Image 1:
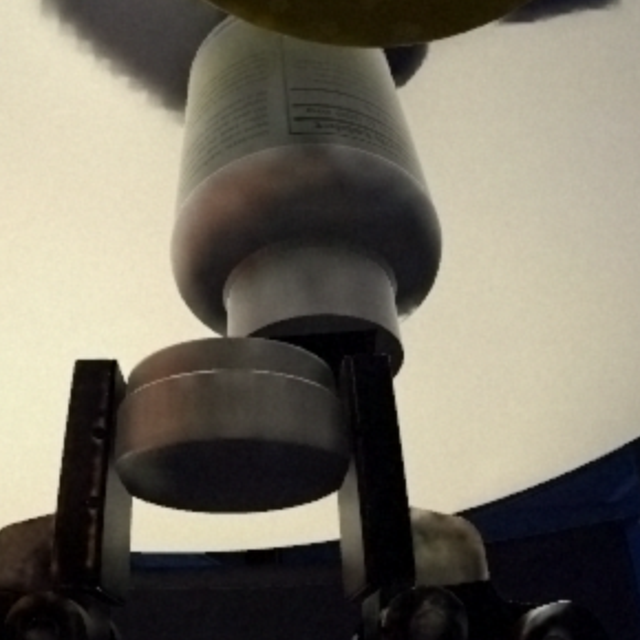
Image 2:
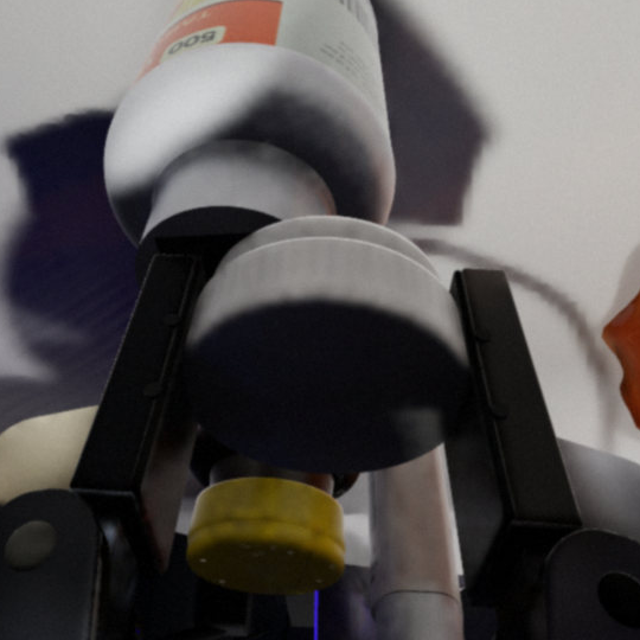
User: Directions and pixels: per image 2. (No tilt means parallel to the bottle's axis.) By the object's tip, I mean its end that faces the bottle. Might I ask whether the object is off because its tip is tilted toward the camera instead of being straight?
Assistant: No
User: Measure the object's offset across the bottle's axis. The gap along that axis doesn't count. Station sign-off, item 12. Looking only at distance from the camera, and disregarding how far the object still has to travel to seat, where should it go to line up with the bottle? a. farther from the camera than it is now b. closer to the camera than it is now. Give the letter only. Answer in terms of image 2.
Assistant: a
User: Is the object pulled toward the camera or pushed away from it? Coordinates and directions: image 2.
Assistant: pulled
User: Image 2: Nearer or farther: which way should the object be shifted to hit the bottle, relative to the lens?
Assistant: Farther
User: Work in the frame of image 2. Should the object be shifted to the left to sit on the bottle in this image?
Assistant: Yes
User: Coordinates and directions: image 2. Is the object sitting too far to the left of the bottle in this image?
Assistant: No
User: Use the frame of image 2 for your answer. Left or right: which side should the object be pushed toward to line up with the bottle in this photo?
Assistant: left
